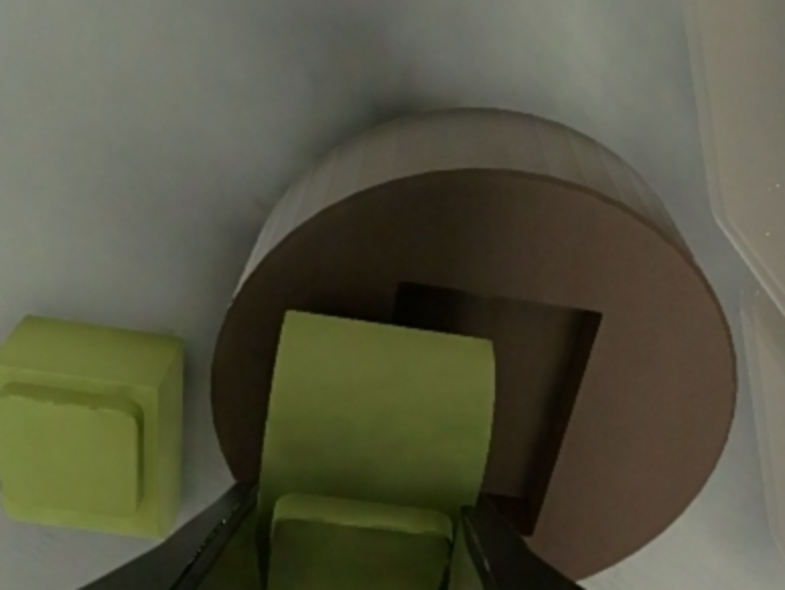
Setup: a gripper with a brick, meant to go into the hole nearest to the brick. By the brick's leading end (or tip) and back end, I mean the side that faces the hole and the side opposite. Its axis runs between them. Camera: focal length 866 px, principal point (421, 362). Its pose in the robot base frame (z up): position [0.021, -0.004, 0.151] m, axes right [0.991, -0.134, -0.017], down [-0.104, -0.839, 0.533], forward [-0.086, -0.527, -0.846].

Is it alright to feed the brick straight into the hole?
Not yet. Tilt the brick's back end 4° towards the camera, pivoting on its leading end. Shift the brick 17.4 mm right and 1.9 mm towards the camera. Then guide it straight in.
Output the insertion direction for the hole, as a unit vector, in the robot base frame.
[0.00, 0.00, -1.00]
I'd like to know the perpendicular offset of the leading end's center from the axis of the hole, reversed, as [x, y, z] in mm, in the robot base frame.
[17.5, -0.8, 0.0]
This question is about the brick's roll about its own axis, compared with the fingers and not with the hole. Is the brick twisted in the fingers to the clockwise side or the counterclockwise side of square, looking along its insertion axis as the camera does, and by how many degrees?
the clockwise side, 9 degrees
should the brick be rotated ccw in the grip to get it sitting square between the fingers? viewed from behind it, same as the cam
yes
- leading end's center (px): (368, 440)
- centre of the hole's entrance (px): (471, 421)
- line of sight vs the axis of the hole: 36°
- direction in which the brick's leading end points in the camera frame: [0.00, -0.60, 0.80]
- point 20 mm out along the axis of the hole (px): (475, 499)
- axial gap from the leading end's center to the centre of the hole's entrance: 3.7 mm
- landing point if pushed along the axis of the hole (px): (369, 427)
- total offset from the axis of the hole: 17.5 mm
